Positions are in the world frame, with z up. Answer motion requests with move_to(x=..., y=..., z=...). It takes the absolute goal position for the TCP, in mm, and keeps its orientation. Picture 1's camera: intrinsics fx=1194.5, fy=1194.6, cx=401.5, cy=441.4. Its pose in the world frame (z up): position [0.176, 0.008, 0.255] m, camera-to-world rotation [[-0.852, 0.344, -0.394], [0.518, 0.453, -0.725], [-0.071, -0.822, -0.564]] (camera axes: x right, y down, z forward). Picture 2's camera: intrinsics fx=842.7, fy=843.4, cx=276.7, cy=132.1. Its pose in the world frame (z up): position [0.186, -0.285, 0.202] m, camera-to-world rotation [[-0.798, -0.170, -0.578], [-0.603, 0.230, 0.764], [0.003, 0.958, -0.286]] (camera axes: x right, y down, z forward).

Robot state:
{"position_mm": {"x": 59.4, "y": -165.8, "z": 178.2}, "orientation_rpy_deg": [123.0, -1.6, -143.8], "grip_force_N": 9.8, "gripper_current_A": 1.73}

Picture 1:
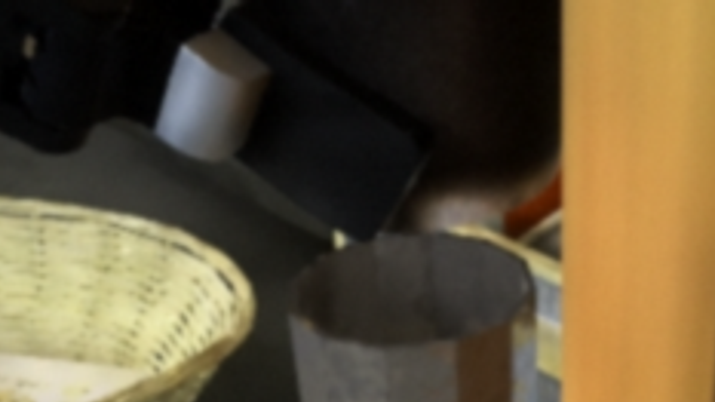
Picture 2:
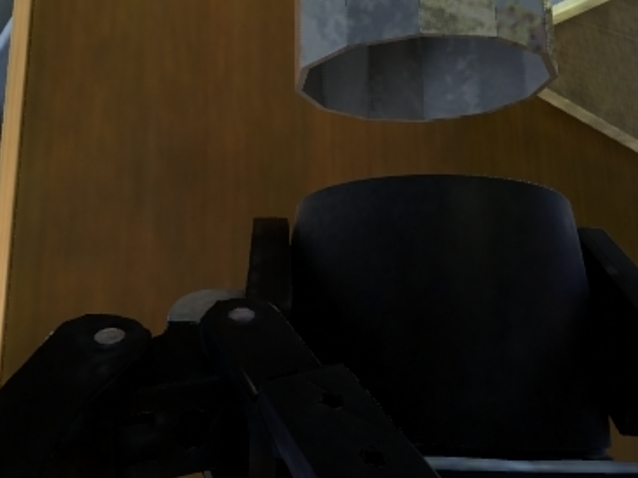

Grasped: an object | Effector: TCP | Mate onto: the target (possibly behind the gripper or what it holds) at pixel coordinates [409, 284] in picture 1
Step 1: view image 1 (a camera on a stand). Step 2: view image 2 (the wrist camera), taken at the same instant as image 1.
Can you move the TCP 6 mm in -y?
move_to(x=59.4, y=-171.8, z=178.2)
